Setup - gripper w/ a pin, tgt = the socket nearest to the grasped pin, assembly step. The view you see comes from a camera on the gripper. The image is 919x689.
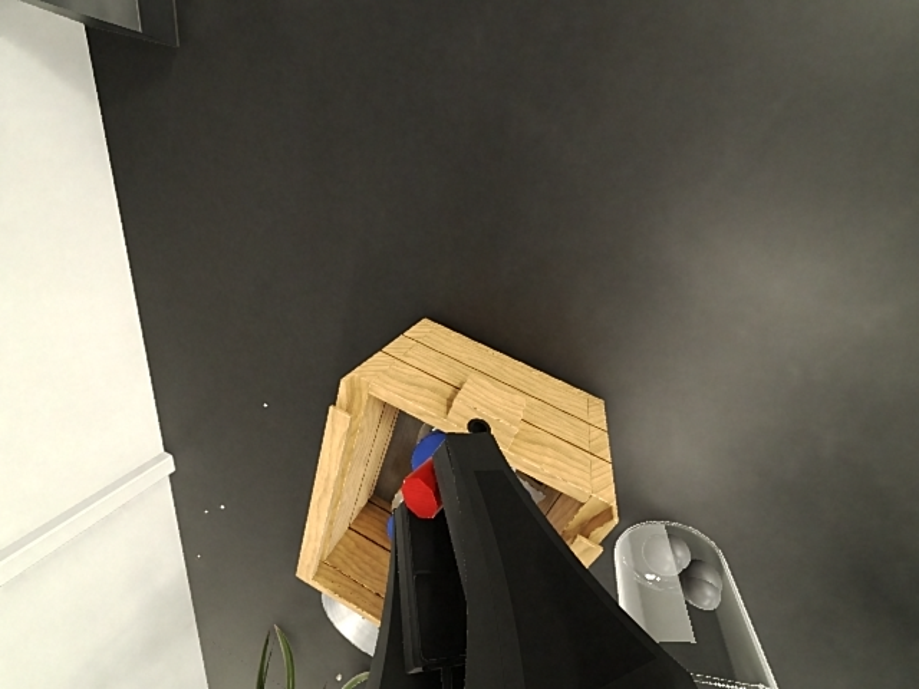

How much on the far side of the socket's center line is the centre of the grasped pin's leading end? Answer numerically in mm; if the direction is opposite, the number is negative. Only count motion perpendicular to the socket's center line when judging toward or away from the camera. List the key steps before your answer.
Leading end at (485, 435), socket at (478, 428)
Gap along the axis ≈ 1.9 mm
Pushed straight in, it lands at (486, 432)
Its miss has a component of 0.3 px further from the camera
Scale that way ≈ 1.84 px/mm
Offset = 0.3 / 1.84 = 0.2 mm
Answer: 0.2
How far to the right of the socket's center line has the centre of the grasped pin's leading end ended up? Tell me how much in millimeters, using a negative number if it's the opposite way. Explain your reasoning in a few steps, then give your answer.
Leading end at (485, 435), socket at (478, 428)
Gap along the axis ≈ 1.9 mm
Pushed straight in, it lands at (486, 432)
Its miss has a component of 8.2 px to the right
Scale that way ≈ 2.32 px/mm
Offset = 8.2 / 2.32 = 3.5 mm
Answer: 3.5
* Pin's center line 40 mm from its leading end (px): (429, 487)
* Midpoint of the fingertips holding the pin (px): (440, 474)
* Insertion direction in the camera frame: [0.31, -0.36, 0.88]
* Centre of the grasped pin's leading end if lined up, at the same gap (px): (477, 431)
